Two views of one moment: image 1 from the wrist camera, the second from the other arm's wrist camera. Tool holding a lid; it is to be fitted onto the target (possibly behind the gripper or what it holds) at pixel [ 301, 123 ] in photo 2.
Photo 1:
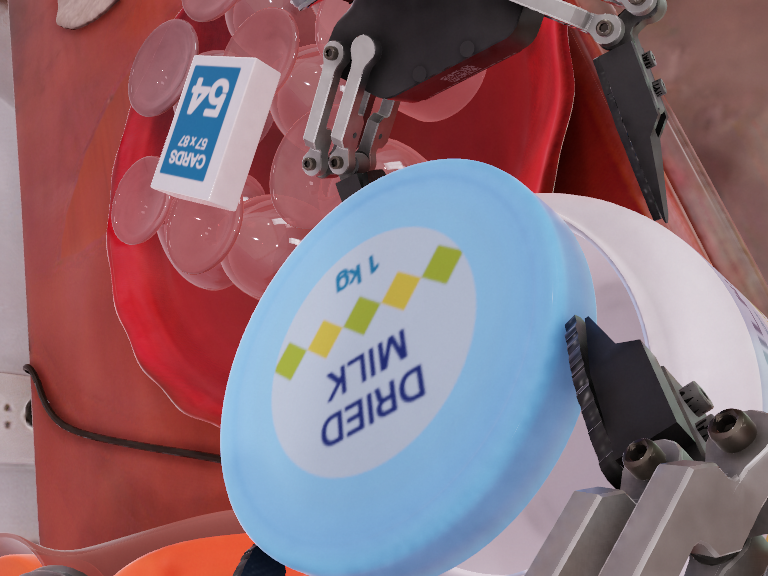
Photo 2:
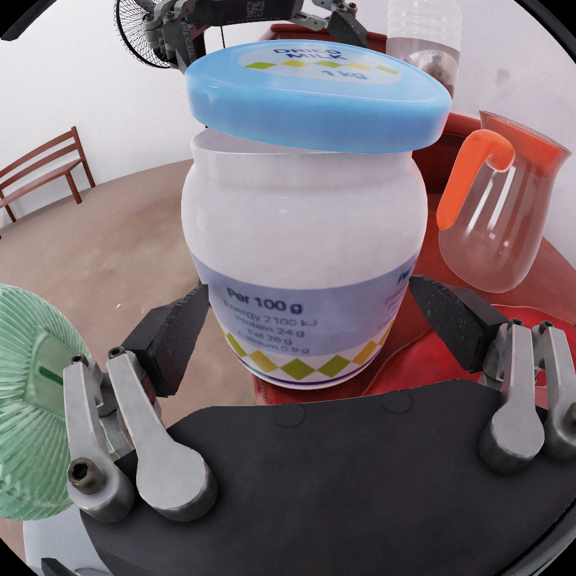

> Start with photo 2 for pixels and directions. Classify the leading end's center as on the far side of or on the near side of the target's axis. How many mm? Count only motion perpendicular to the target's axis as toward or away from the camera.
3.0 mm to the near side

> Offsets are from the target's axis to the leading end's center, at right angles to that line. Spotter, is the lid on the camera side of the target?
Yes

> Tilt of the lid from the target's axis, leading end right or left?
left

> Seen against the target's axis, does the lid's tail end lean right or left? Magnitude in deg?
5.4 deg right

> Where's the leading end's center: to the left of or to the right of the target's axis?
right

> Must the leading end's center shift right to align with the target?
no

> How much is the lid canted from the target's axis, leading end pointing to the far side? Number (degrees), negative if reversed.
15.6
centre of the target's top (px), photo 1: [463, 382]
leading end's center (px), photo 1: [402, 367]
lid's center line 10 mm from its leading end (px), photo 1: [379, 353]
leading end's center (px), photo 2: [318, 88]
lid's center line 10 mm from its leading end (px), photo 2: [319, 70]
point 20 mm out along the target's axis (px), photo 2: [299, 85]
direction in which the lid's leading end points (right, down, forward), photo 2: [-0.02, 0.46, 0.89]
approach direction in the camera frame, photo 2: [0.06, 0.68, 0.73]
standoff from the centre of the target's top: 18.2 mm
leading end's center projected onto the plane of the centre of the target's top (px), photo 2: [318, 124]
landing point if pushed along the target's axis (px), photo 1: [437, 376]
